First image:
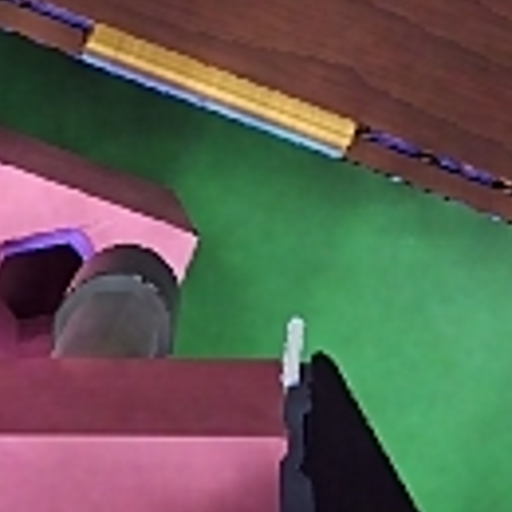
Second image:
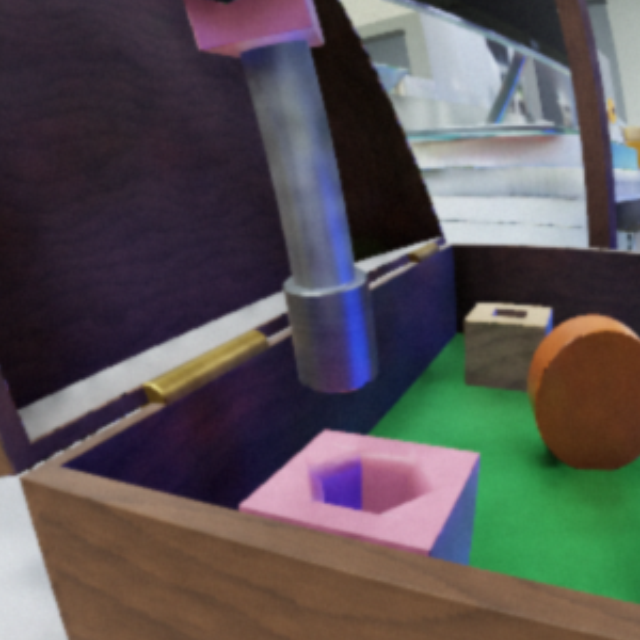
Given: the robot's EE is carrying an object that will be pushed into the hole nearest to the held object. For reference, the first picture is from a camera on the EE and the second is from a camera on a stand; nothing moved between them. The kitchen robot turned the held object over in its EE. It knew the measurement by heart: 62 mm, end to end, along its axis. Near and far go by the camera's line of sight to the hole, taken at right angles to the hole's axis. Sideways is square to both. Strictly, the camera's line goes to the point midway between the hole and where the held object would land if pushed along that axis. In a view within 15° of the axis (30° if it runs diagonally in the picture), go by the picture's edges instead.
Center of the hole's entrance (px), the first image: (44, 312)
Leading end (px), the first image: (125, 301)
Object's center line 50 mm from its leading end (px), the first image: (64, 467)
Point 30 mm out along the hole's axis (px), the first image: (51, 403)
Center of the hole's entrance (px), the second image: (368, 477)
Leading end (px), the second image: (338, 373)
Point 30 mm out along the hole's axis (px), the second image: (355, 249)
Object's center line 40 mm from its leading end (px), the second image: (282, 77)
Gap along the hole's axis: 12.1 mm
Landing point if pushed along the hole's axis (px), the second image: (343, 453)
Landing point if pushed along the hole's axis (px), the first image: (117, 271)

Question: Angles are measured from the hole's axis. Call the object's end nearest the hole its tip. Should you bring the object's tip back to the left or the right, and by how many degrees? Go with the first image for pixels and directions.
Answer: The left, 8.9°

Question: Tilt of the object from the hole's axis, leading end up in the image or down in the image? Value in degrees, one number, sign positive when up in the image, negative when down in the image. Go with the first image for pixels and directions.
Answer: -2.3

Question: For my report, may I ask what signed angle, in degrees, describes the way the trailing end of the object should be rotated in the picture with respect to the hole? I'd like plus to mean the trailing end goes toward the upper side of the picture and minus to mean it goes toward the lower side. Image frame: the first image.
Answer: -2.3°

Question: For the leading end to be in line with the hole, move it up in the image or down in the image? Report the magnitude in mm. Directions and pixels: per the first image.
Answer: Down, 3.8 mm

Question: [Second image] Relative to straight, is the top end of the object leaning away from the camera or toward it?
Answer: It leans 8.8 degrees toward the camera.

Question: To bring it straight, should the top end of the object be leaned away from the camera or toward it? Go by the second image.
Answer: Lean it 8.8 degrees away from the camera.
